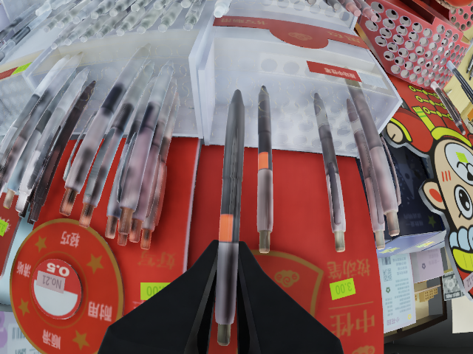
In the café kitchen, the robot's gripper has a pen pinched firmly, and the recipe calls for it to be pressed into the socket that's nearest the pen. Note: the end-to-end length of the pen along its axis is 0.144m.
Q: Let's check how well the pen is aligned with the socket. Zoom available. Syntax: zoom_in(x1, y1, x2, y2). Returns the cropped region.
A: zoom_in(200, 30, 300, 130)
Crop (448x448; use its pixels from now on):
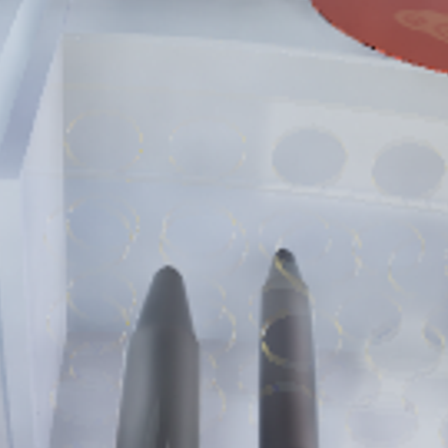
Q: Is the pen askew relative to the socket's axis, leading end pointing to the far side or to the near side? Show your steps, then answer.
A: Leading end at (168, 270)
20 mm back along its center line: (160, 390)
If it were straight, that would be at (162, 366)
The difference has a component of 27.2 px to the far side
At about 5.65 px/mm, that's 27.2 / 5.65 = 4.8 mm
Its back end leans asin(4.8 / 20) = 14° that way, so its leading end points to the near side
So: near side
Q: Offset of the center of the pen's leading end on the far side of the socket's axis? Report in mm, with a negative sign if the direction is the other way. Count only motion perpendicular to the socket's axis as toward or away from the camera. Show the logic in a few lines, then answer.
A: Leading end at (168, 270), socket at (203, 247)
Gap along the axis ≈ 10.4 mm
Pushed straight in, it lands at (171, 228)
Its miss has a component of 16.8 px to the near side
Scale that way ≈ 5.41 px/mm
Offset = 16.8 / 5.41 = 3.1 mm
So: -3.1
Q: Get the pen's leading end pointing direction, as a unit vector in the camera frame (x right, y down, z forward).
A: [0.05, -0.96, 0.29]
